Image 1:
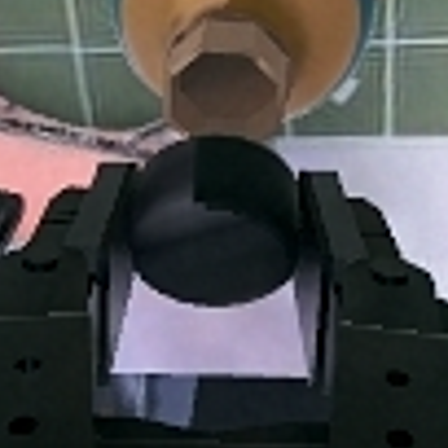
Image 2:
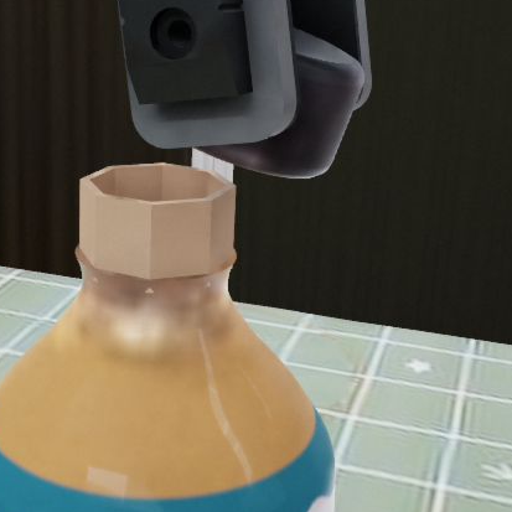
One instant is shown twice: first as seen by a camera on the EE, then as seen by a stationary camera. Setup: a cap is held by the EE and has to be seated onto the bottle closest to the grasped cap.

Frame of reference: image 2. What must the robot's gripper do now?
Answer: Tilt the cap's back end 16° left, pivoting on its leading end. Shift the cap 12 mm left and 5 mm away from the camera. Then slide it straight on.
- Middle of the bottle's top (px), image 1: (222, 102)
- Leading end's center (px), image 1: (216, 183)
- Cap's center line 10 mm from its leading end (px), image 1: (215, 227)
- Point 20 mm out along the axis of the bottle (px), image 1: (211, 158)
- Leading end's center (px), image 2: (234, 141)
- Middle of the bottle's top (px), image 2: (157, 181)
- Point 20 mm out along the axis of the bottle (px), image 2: (161, 56)
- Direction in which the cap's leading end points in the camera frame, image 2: [-0.32, 0.91, 0.28]
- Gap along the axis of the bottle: 8 mm
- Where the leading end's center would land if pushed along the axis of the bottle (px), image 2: (231, 194)
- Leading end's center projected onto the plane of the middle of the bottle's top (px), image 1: (221, 159)
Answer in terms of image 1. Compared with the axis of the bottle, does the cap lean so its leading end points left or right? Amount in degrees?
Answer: 7° left
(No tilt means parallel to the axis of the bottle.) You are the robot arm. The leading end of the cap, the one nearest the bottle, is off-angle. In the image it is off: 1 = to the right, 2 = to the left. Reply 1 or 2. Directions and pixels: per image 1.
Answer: 2
